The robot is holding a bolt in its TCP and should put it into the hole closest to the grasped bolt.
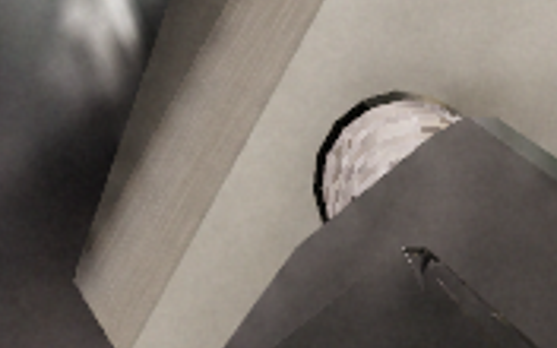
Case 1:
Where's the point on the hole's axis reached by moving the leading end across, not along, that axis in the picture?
[412, 184]
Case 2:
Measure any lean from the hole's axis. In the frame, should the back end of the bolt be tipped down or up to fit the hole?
up
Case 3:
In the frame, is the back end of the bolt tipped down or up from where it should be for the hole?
down
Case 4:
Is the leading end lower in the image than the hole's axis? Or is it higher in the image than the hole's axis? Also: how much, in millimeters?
Higher, 0.3 mm
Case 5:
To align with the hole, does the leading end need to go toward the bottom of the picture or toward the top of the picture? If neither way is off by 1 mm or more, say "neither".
neither
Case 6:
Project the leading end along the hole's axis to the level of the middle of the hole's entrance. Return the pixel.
[395, 176]
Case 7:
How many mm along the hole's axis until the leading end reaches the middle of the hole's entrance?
Hard to tell from nearly end-on: about 0 to 10 mm. A look from the side would settle it.
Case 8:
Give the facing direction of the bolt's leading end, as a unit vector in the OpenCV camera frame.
[-0.12, -0.29, 0.95]
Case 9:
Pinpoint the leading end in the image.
[405, 179]
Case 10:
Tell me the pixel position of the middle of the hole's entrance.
[402, 181]
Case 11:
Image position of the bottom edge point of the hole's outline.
[402, 273]
